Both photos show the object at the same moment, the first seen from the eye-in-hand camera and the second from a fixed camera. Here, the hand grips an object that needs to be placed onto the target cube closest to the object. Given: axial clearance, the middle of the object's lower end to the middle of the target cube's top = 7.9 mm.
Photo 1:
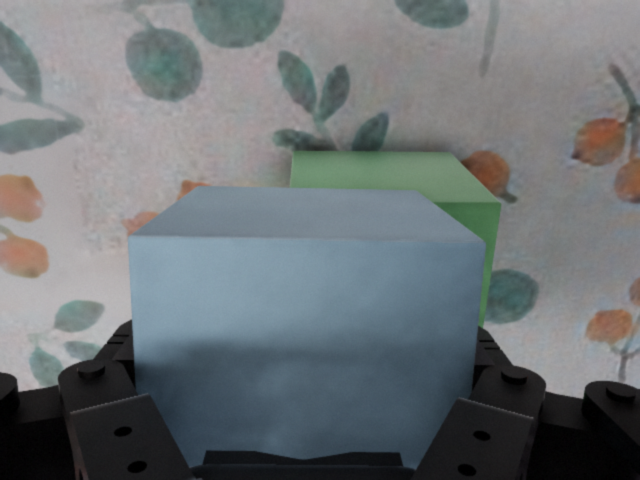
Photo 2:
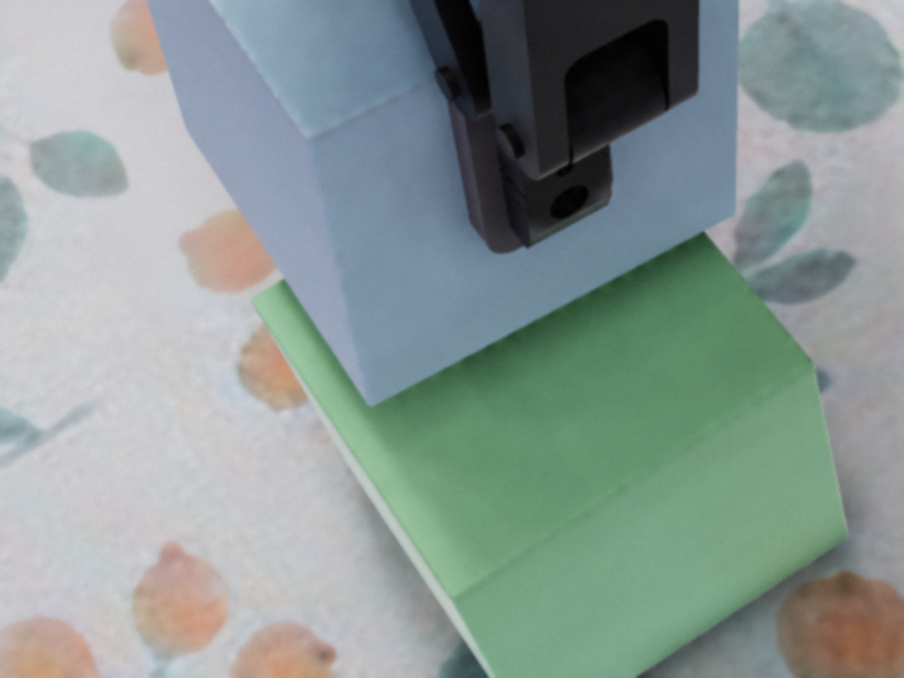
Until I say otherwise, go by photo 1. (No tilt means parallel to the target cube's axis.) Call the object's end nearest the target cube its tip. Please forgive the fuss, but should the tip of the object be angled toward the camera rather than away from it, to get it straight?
Yes
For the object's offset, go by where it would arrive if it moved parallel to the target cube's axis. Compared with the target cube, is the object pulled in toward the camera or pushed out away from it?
Pulled in
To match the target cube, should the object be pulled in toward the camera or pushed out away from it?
Pushed out
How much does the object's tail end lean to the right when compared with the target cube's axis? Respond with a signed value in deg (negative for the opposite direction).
1.0
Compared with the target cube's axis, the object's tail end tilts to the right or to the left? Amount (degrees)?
1.0° right
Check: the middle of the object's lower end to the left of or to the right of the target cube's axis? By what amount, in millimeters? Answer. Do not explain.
27 mm left
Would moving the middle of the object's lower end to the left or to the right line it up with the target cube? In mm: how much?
27 mm right
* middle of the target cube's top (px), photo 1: (388, 298)
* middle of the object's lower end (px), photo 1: (305, 293)
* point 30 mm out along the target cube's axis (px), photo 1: (402, 345)
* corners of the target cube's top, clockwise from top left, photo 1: (286, 199), (503, 202), (476, 383), (287, 382)
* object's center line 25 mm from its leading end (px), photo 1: (305, 322)
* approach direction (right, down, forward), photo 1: [-0.02, -0.37, 0.93]
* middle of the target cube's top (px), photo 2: (521, 328)
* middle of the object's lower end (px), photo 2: (453, 171)
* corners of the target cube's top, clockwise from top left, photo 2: (246, 297), (585, 83), (817, 361), (448, 602)
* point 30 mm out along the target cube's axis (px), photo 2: (484, 235)
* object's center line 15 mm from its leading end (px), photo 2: (444, 116)
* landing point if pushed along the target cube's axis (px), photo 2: (463, 196)
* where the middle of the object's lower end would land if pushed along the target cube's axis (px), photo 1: (305, 282)
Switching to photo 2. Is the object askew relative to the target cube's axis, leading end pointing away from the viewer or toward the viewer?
toward
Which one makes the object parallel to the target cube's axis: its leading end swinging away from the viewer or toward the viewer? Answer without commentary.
away
